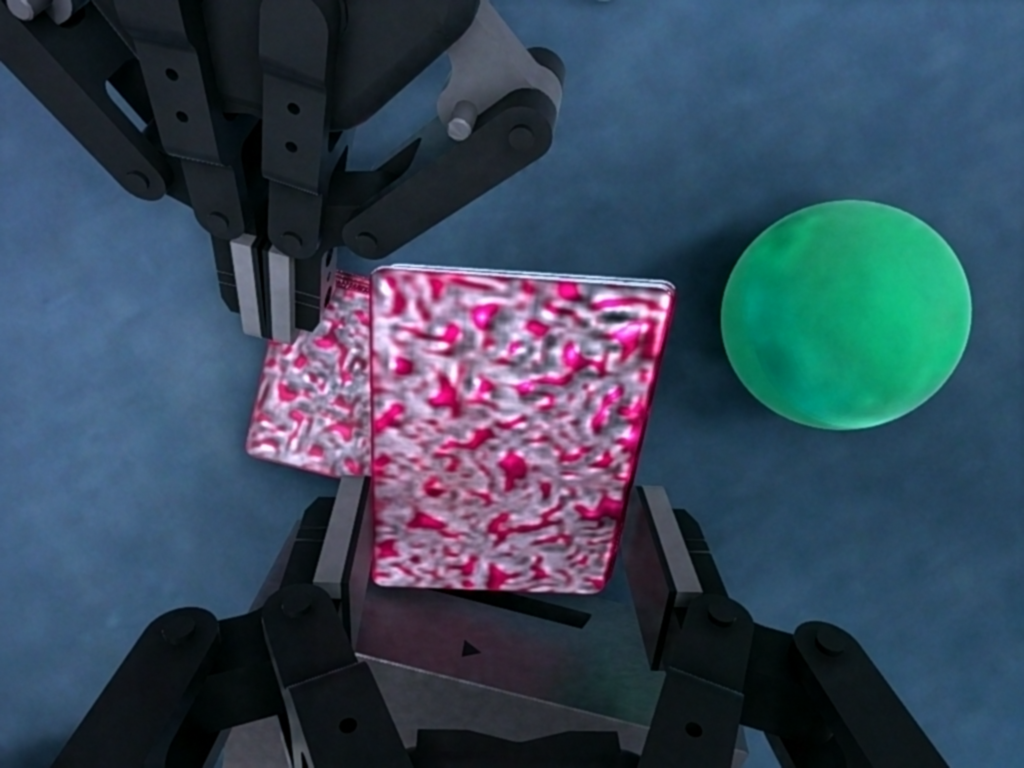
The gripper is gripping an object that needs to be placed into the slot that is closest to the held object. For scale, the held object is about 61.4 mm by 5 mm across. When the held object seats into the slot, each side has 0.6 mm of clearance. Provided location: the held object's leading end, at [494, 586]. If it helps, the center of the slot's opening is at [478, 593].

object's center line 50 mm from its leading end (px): [511, 433]
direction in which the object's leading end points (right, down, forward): [-0.09, 0.83, 0.55]
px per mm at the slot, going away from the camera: 2.7
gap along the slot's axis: 5.6 mm
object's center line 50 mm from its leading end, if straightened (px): [549, 429]
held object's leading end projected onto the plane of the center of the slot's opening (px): [488, 602]
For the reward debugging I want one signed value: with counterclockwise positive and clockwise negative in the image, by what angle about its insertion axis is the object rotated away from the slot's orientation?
7°
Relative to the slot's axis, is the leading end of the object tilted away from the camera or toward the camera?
away
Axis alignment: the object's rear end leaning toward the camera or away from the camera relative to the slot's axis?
toward
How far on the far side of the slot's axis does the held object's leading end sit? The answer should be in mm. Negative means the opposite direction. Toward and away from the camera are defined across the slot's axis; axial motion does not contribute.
-1.7
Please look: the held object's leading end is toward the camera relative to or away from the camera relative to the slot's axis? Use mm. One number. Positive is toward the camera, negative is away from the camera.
+1.7
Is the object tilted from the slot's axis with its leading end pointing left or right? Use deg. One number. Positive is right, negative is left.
+9
